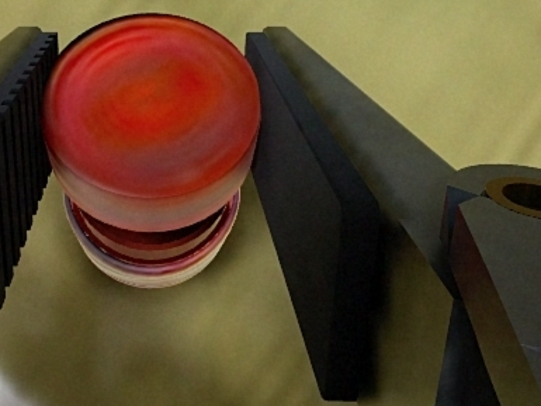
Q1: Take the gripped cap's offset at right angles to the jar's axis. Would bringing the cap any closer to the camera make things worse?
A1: No
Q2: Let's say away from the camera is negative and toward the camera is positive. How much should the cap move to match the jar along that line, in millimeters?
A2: +3.7 mm
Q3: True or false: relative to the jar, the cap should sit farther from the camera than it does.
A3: False
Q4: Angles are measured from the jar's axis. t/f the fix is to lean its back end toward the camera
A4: true
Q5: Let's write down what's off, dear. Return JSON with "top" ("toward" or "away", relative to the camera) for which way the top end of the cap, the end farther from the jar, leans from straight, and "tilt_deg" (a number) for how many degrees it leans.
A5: {"top": "away", "tilt_deg": 10}
